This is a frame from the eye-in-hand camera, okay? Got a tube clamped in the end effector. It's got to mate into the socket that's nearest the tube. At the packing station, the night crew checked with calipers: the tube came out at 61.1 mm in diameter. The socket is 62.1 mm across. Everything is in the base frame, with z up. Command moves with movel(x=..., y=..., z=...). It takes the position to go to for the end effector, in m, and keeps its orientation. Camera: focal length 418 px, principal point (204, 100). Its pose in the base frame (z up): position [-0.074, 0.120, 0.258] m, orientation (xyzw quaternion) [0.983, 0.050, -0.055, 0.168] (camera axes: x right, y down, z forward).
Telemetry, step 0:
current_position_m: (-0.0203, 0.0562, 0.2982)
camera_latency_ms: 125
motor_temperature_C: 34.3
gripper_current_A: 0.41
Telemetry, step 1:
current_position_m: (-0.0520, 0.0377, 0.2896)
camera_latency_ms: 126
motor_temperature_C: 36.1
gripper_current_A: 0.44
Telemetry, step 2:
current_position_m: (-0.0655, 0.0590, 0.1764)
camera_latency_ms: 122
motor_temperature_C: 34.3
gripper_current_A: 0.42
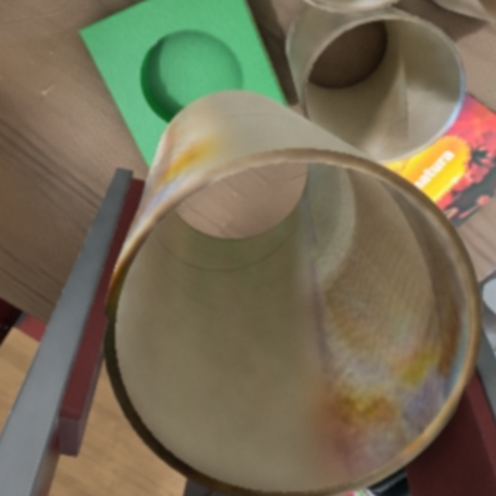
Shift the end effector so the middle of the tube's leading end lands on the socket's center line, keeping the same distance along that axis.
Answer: movel(x=-0.0974, y=0.0634, z=0.1764)

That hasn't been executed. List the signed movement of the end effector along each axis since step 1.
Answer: (-0.0135, 0.0213, -0.1132)

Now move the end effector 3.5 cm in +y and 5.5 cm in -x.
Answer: movel(x=-0.1205, y=0.0940, z=0.1764)
